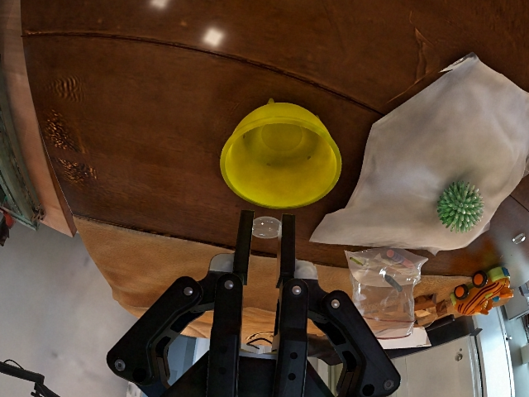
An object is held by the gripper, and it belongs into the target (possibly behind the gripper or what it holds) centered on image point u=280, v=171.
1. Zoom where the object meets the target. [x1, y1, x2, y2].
[140, 70, 410, 340]
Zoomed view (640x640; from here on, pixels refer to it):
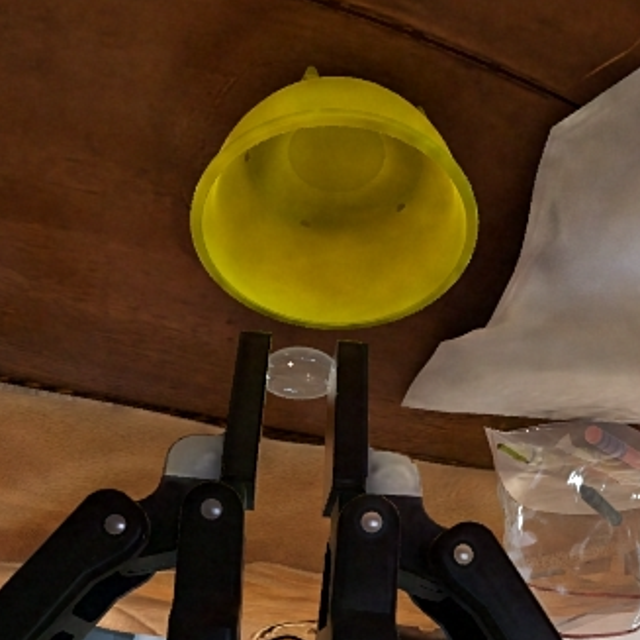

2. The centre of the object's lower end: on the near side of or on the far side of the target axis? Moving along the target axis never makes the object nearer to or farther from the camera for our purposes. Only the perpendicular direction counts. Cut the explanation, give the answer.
Far side

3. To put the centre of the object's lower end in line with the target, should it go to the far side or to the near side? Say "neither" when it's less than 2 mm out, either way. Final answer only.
Near side

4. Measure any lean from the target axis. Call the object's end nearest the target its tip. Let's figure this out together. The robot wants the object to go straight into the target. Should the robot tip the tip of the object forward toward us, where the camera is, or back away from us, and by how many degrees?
Back away from us, 8 degrees.

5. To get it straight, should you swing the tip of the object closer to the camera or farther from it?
farther

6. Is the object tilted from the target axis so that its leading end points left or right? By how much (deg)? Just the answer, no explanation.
0°

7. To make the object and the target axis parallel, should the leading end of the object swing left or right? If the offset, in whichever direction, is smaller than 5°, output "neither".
neither

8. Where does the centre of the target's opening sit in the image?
(334, 240)

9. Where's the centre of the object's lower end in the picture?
(300, 354)

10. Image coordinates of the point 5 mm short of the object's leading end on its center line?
(299, 372)

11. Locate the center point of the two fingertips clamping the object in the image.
(301, 357)

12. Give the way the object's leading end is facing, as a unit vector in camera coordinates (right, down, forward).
[0.04, -0.83, 0.56]

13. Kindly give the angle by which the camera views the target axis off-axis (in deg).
42

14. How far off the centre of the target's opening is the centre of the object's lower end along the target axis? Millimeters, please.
4 mm

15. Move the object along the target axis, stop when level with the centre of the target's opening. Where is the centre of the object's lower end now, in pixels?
(301, 342)

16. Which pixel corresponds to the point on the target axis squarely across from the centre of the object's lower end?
(334, 253)
